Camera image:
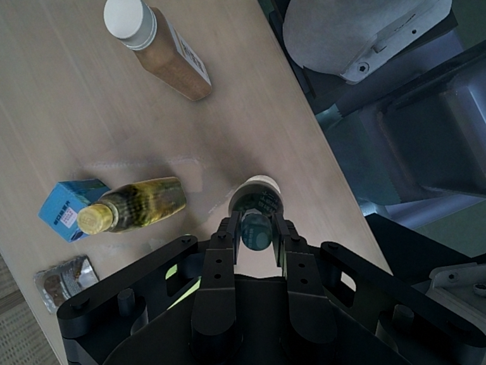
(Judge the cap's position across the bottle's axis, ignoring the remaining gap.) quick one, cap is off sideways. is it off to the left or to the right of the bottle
to the right
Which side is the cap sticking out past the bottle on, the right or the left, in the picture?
right
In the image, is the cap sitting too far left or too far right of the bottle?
Right
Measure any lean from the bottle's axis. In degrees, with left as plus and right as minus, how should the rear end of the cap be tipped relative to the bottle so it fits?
+8°
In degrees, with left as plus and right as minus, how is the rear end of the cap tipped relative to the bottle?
-8°
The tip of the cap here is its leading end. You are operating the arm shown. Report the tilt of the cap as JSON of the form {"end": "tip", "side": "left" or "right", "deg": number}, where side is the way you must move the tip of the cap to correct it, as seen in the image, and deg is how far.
{"end": "tip", "side": "right", "deg": 8}
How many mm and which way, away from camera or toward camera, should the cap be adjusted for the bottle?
5.7 mm away from the camera.
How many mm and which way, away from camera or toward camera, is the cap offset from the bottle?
5.7 mm toward the camera.
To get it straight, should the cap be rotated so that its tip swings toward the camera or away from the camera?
Away from the camera
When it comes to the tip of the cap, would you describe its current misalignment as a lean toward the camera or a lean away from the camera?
Toward
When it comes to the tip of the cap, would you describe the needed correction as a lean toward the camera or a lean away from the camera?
Away
